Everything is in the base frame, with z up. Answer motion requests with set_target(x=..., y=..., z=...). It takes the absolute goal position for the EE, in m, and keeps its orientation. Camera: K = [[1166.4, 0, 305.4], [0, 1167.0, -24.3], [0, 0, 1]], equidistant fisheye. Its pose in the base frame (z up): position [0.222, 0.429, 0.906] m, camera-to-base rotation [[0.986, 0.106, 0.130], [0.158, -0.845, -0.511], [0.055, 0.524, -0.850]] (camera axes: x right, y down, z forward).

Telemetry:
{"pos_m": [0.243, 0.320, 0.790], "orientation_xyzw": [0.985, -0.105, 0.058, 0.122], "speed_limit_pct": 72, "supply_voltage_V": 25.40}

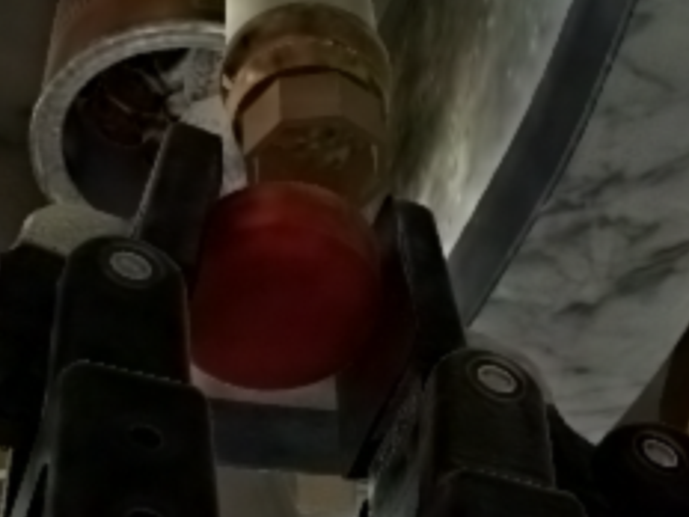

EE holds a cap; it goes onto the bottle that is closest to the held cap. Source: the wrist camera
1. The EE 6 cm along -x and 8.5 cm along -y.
set_target(x=0.183, y=0.235, z=0.790)
